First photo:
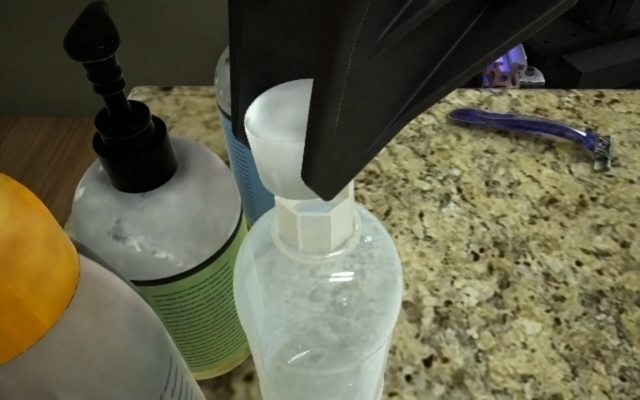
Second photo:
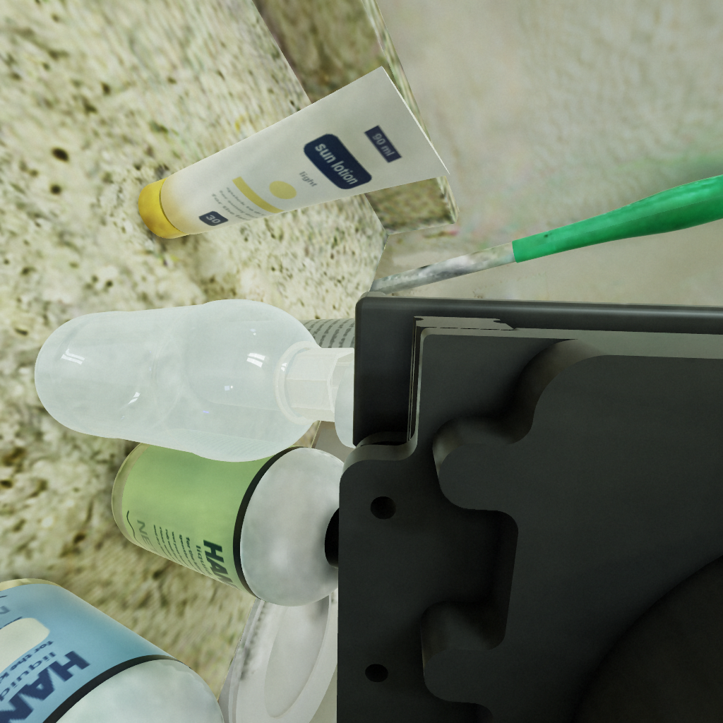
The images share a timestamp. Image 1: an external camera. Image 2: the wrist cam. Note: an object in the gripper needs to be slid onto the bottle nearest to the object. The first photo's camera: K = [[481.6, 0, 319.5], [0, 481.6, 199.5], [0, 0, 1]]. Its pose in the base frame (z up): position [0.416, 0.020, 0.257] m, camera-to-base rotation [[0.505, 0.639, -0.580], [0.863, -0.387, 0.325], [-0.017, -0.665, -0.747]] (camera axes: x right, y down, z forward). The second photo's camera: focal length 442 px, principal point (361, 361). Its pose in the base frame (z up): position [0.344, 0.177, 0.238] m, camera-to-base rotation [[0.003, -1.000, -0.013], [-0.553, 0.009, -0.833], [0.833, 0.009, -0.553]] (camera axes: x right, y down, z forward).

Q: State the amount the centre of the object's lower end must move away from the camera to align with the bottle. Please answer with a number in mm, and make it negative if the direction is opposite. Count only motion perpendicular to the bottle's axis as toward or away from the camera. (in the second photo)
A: 0.7

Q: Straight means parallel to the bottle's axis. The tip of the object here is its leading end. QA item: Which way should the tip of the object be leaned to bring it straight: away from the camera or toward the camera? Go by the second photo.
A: The tip should be leaned 6° away from the camera.
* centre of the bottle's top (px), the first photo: (314, 186)
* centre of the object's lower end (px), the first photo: (310, 164)
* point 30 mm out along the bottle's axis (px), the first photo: (311, 98)
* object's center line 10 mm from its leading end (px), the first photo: (303, 135)
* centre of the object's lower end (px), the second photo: (359, 399)
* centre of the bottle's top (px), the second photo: (349, 384)
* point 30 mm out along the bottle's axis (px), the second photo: (439, 389)
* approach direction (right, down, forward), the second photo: [-0.83, -0.01, 0.55]
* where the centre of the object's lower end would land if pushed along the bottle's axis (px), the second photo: (347, 398)
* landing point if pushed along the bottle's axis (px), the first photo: (310, 175)

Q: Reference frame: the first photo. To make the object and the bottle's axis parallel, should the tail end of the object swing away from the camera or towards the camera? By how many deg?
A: 4° towards

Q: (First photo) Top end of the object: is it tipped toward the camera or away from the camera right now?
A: away
